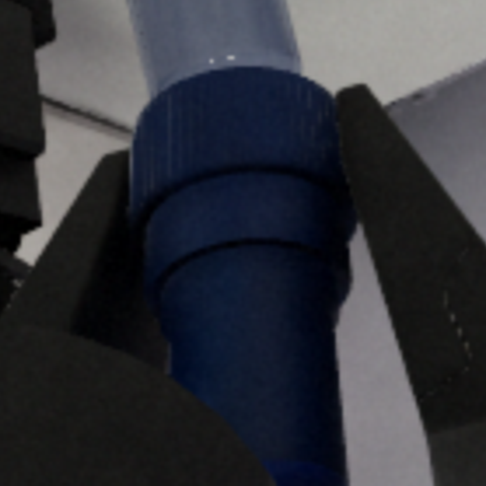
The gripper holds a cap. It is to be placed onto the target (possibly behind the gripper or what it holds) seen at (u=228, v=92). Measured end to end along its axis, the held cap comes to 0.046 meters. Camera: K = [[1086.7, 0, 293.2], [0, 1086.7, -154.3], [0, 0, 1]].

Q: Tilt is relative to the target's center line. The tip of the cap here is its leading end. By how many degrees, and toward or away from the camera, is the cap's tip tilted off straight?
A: 15 degrees, away from the camera.

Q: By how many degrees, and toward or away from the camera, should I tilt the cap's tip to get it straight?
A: 15 degrees, toward the camera.

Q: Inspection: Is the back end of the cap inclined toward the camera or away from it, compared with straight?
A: The back end is inclined 15° toward the camera.

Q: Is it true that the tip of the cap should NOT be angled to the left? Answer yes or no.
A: no

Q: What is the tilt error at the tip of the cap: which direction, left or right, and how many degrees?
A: Right, 8°
